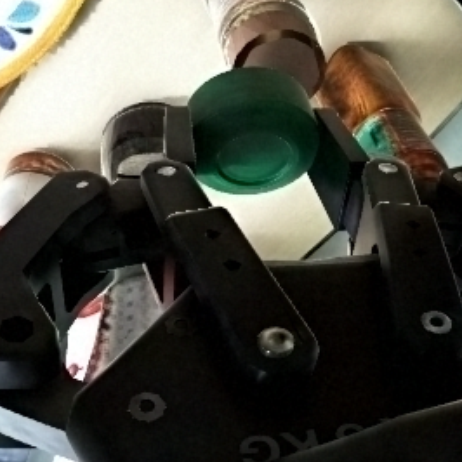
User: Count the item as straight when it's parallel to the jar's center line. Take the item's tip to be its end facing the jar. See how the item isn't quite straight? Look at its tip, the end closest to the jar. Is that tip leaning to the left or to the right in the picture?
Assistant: Right

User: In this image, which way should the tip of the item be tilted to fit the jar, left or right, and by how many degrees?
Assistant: Left, 3.8 degrees

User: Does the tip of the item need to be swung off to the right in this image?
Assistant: No.

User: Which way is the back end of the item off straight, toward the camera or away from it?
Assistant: Away from the camera, by 7.6°.

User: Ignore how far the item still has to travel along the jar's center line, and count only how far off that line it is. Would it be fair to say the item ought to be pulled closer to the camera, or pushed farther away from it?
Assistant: pushed

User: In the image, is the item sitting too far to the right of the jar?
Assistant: No
